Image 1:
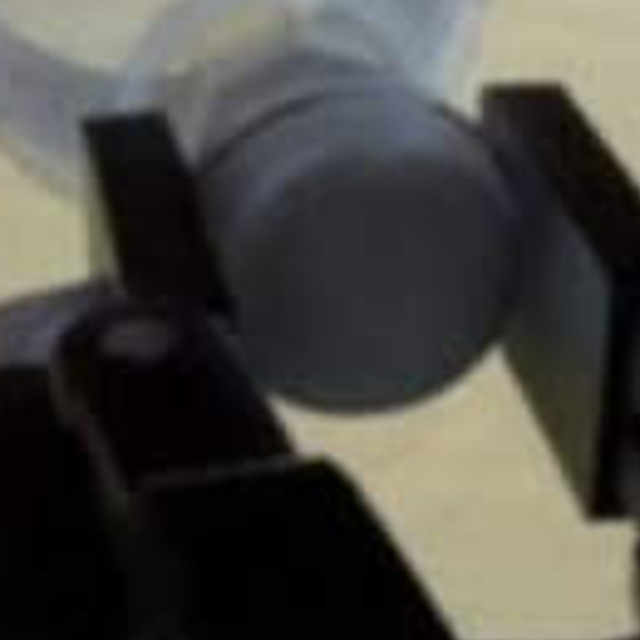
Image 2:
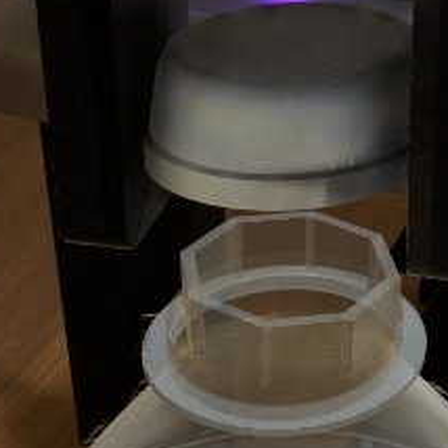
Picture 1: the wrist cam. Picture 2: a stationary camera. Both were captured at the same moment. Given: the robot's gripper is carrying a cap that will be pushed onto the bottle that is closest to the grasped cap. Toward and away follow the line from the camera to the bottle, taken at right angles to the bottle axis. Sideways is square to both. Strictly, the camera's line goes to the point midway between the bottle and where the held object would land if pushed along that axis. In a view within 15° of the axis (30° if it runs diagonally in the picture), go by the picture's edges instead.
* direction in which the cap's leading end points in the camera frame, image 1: [-0.02, -0.41, 0.91]
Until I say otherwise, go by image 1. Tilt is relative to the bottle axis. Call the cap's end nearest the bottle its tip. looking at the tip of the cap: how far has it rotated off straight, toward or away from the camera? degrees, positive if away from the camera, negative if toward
+4°
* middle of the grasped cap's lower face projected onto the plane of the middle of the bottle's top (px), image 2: x=290, y=266
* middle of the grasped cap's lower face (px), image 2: x=290, y=153
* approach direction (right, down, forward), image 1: [-0.05, -0.47, 0.88]
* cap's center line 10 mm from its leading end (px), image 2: x=289, y=58
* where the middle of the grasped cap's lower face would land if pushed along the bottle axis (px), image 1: x=306, y=158
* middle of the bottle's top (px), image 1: x=303, y=153
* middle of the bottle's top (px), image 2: x=289, y=263
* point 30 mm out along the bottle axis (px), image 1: x=381, y=326
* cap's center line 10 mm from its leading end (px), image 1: x=363, y=283
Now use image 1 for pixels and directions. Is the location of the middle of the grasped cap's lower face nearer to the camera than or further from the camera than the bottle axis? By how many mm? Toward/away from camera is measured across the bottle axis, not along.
0.6 mm further
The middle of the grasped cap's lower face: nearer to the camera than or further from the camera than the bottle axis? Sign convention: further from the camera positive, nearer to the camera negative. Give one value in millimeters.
0.6
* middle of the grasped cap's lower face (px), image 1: x=339, y=230
